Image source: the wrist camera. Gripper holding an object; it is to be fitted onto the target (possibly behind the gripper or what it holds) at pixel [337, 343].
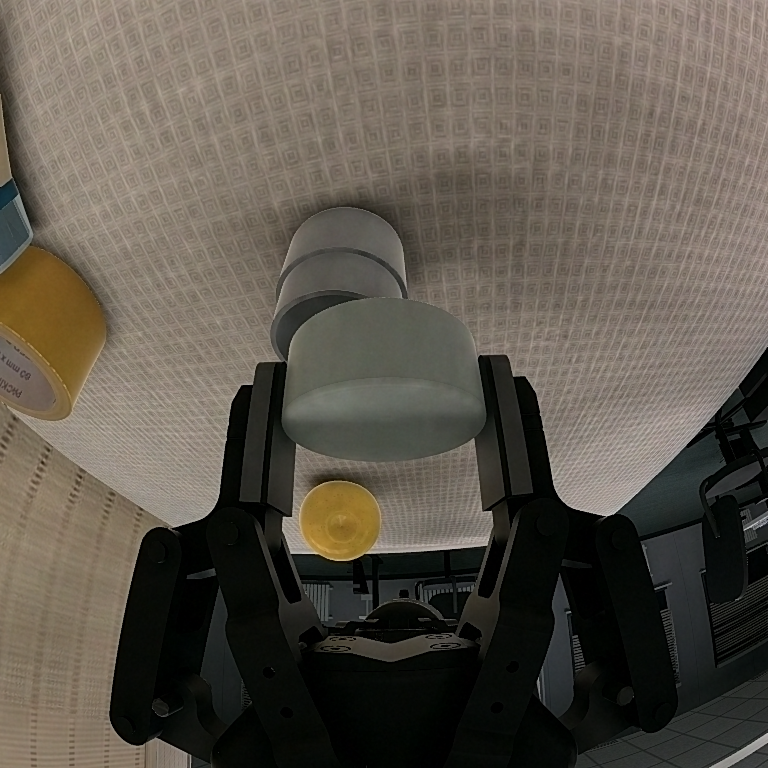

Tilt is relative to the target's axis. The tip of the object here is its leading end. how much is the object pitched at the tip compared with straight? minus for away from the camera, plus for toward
+9°

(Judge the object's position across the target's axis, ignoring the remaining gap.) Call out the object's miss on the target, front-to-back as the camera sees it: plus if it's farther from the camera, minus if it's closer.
-12.1 mm

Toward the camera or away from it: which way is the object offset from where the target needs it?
Toward

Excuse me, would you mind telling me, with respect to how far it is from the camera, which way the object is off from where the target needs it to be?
Too near the camera

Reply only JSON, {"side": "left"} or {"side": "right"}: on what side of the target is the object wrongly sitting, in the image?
{"side": "right"}

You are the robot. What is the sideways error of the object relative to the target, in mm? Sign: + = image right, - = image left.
+13.9 mm
